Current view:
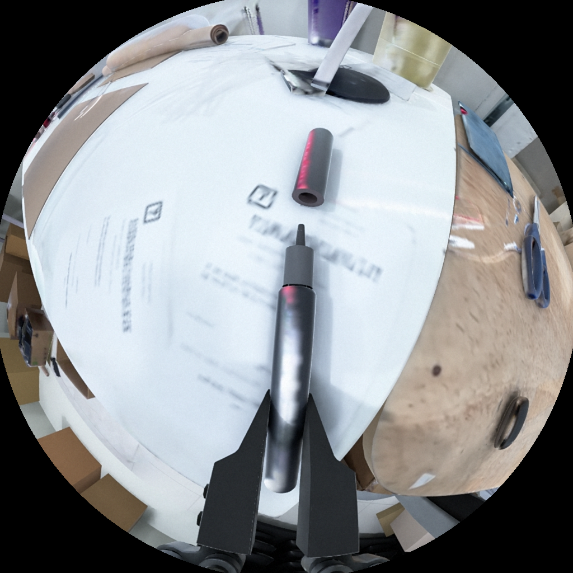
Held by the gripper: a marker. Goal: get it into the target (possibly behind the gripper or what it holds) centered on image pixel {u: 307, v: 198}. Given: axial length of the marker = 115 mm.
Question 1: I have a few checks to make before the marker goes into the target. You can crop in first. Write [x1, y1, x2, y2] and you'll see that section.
[210, 130, 360, 280]
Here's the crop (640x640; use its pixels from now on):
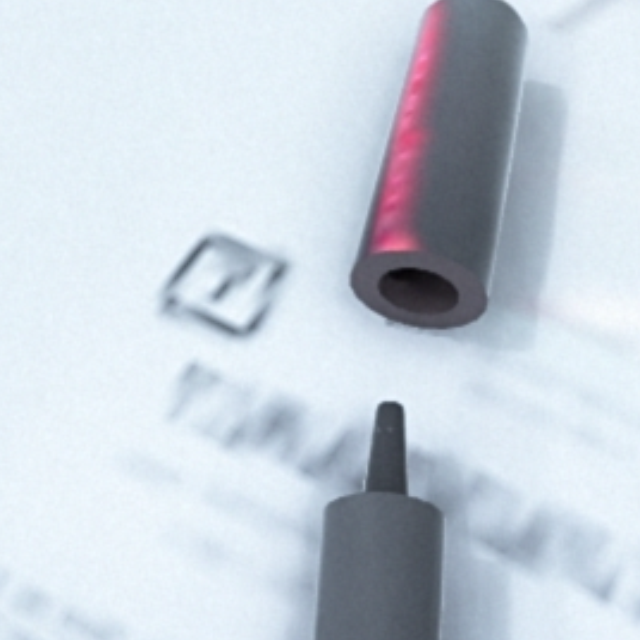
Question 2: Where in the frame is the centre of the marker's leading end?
x=390, y=406
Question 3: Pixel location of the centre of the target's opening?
x=418, y=291
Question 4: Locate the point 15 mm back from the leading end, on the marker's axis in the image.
x=382, y=544
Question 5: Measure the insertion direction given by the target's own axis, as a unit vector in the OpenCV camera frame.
[0.21, -0.97, 0.13]
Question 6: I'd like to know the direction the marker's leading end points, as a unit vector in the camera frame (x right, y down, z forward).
[0.08, -0.97, 0.23]
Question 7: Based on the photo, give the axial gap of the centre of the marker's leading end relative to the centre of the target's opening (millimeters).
15.6 mm
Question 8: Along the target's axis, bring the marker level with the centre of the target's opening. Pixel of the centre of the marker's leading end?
x=418, y=280
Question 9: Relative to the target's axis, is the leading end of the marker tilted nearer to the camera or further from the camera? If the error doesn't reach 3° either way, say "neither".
Further
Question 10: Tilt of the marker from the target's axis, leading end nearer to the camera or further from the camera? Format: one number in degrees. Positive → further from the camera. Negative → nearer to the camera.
6
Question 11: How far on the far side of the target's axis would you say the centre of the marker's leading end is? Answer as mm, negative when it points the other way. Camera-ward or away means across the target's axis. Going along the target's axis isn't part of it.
-2.1
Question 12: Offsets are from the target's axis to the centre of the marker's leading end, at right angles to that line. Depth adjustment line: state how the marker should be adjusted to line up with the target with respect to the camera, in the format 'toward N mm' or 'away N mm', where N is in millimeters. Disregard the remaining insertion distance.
away 2.1 mm
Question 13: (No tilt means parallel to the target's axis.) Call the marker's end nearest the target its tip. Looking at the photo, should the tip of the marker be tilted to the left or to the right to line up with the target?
To the right.
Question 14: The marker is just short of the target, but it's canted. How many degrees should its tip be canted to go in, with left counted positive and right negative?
-8°
